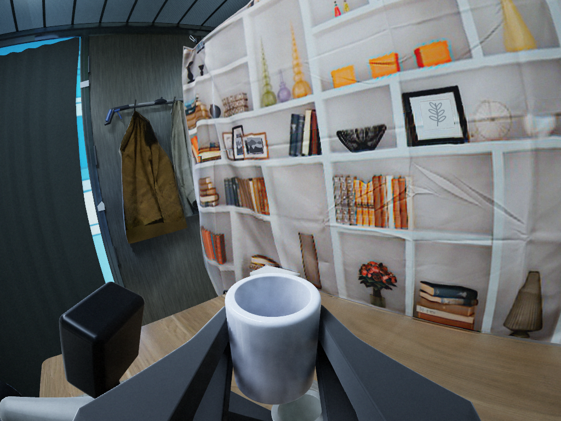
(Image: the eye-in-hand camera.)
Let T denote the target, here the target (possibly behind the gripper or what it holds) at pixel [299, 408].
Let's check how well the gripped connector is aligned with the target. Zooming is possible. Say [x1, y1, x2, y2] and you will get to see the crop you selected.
[180, 211, 390, 421]
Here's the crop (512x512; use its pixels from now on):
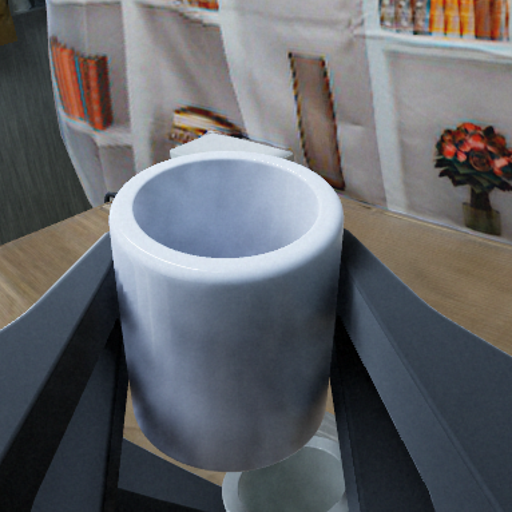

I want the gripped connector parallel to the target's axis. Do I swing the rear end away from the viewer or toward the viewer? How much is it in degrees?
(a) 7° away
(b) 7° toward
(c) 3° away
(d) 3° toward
a

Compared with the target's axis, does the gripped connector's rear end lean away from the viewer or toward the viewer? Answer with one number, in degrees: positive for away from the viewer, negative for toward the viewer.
-7

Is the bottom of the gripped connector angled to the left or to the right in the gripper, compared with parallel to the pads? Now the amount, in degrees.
0°

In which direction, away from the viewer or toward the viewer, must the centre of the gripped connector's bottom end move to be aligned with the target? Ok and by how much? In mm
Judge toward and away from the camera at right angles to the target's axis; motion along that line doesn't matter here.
5.5 mm toward

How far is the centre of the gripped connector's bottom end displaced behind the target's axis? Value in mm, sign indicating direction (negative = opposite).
5.5

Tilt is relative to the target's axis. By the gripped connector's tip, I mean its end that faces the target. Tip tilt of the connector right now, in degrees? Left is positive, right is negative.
+8°

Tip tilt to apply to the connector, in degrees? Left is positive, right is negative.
-8°
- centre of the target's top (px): (292, 481)
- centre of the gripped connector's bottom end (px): (229, 400)
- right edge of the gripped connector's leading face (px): (323, 389)
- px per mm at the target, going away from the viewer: 3.9
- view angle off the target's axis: 41°
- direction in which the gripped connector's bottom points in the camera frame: [0.00, 0.96, 0.27]
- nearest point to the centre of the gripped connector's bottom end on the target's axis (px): (278, 412)
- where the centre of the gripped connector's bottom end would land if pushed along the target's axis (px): (246, 470)
